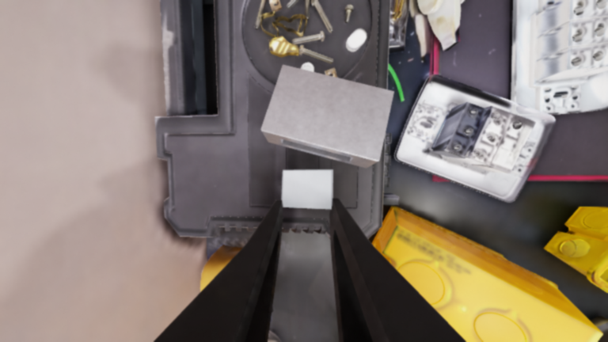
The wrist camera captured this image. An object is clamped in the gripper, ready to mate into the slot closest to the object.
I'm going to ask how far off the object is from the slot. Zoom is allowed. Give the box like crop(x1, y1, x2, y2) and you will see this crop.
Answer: crop(260, 100, 390, 230)
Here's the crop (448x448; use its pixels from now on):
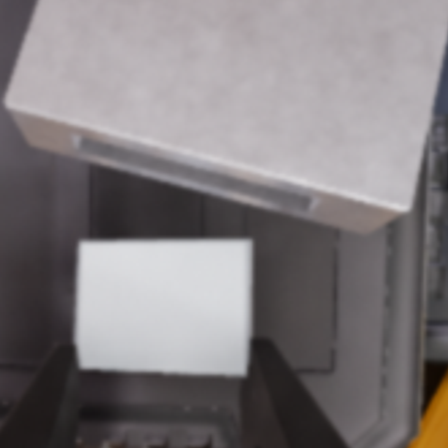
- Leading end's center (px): (163, 241)
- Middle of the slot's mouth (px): (193, 174)
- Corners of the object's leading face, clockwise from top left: (78, 240), (250, 239), (251, 241), (83, 243)
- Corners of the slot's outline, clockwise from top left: (70, 133), (321, 200), (308, 212), (77, 150)
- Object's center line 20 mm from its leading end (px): (159, 369)
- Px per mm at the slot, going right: 7.9
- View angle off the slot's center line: 73 degrees
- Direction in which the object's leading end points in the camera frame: [0.03, -0.99, 0.14]
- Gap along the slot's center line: 0.0057 m
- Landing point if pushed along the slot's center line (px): (172, 207)

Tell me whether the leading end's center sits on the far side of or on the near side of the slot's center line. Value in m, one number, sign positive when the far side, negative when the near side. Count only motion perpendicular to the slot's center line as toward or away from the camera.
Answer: 0.0209

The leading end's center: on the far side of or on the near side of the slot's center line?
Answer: Far side

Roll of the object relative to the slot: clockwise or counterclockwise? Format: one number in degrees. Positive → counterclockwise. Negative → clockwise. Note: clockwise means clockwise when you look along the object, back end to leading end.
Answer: 13

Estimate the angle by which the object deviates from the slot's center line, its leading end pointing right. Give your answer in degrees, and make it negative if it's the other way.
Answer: -14

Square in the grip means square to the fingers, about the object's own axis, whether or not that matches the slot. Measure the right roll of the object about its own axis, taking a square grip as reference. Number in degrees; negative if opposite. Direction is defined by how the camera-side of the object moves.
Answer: -14

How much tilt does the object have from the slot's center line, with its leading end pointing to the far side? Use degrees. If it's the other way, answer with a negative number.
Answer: -1

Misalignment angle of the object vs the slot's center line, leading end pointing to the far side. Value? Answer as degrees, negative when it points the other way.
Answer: -1
